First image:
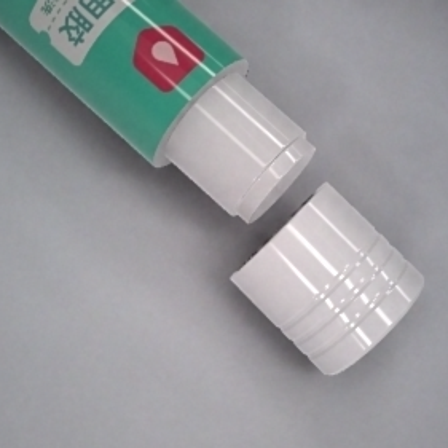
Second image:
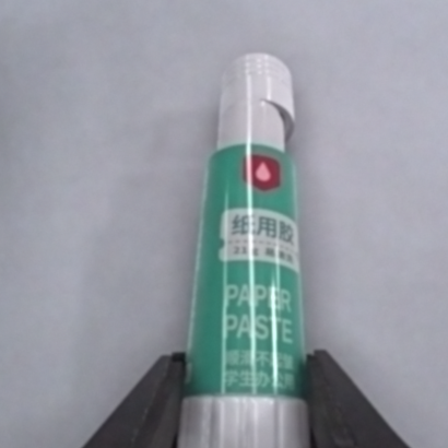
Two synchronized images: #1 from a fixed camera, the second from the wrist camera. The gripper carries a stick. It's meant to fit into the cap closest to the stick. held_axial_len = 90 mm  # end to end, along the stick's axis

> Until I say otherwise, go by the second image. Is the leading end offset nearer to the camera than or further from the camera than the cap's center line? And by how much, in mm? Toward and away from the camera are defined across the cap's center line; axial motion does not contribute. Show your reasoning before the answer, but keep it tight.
The second image: leading end at (251, 118), cap at (256, 128)
The first image: leading end at (282, 186), cap at (277, 229)
Let g be the gap along the axis, d the offset away from the second image's camera, and s the offset to the right in the second image
s ≈ -1.7 mm
In the second image it looks -3.0 mm out along the axis: 0.7 g + 0.71 d + 0.01 s = -3.0
In the first image it looks 4.8 mm out along the axis: 1.0 g + 0.02 d - 0.01 s = 4.8
Solving: g = 5.0 mm, d = -9.1 mm
Final answer: Nearer, 9.1 mm

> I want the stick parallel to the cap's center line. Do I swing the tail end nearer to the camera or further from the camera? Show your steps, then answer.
If it were straight, the stick would be seen about 43° from end-on
It's seen about 49° from end-on
Its tail end leans 49 - 43 = 6° further from the camera, so its leading end points nearer to the camera
Final answer: Nearer
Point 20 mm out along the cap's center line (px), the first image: (200, 153)
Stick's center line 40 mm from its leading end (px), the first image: (117, 40)
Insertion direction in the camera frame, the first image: [0.71, 0.71, -0.01]
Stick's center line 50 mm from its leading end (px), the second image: (247, 278)
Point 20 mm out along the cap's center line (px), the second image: (256, 174)
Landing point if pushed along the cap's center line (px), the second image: (251, 107)
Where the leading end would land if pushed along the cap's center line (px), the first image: (302, 206)

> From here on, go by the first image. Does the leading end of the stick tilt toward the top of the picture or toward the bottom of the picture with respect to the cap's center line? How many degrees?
Up, 3°
